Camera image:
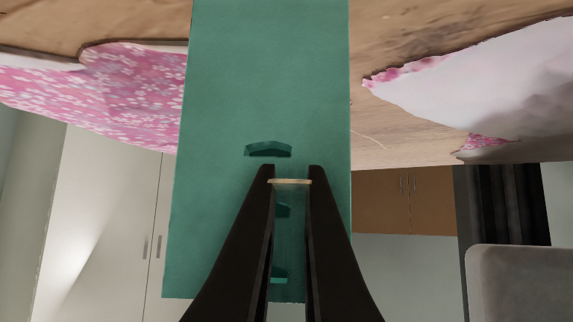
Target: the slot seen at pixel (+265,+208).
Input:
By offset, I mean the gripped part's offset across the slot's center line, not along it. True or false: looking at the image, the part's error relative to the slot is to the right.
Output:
True
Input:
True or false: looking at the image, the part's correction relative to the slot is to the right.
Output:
False
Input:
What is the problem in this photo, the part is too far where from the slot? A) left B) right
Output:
B
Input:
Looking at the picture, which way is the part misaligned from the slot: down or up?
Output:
Up
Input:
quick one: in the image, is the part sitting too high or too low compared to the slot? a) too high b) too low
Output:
a
